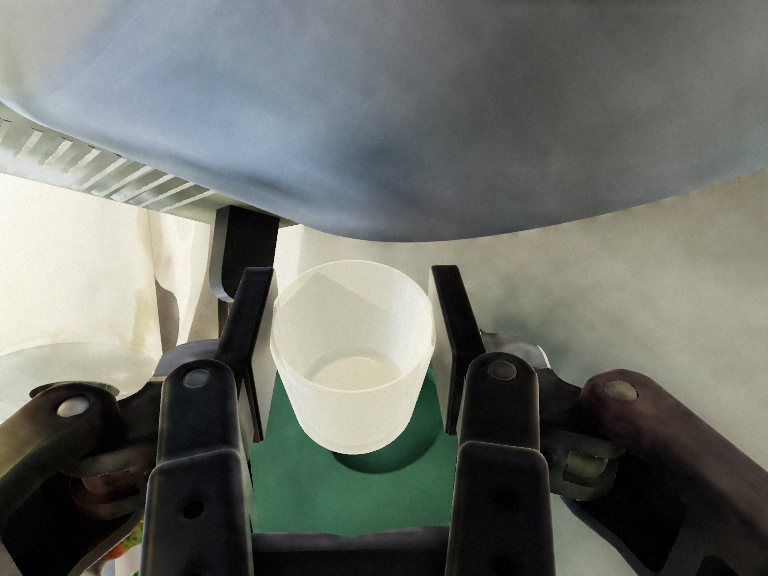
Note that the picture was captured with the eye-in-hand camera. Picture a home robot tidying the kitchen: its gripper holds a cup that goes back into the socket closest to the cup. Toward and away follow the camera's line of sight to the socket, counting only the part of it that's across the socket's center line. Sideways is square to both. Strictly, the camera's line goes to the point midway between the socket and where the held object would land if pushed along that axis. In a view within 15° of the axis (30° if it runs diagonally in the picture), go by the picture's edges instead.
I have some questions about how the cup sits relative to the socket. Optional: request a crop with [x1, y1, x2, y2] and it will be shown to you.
[160, 220, 480, 540]
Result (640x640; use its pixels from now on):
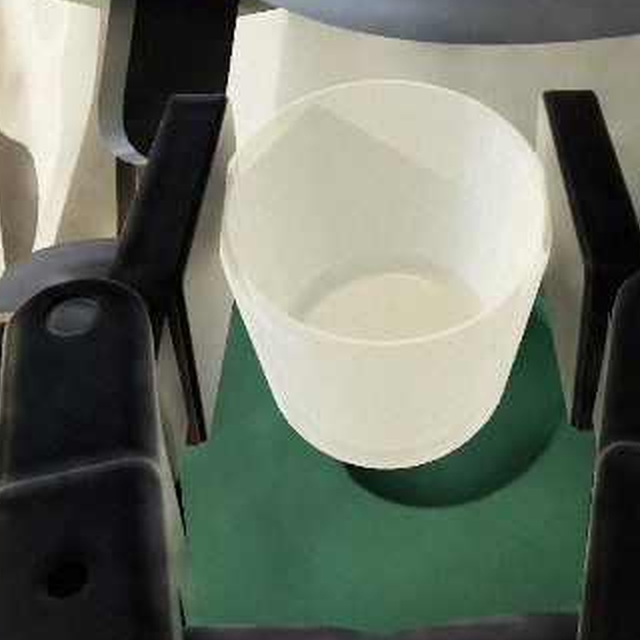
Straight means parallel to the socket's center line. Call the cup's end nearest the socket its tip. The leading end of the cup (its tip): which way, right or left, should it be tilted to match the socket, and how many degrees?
Right, 14°
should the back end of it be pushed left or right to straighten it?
left
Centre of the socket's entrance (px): (440, 377)
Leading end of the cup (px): (389, 361)
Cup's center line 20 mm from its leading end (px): (387, 286)
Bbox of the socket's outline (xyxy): [315, 263, 571, 507]
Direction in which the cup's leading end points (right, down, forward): [-0.03, 0.64, 0.77]
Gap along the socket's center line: 7 mm
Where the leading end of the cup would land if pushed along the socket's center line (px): (401, 383)
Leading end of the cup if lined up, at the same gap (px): (429, 355)
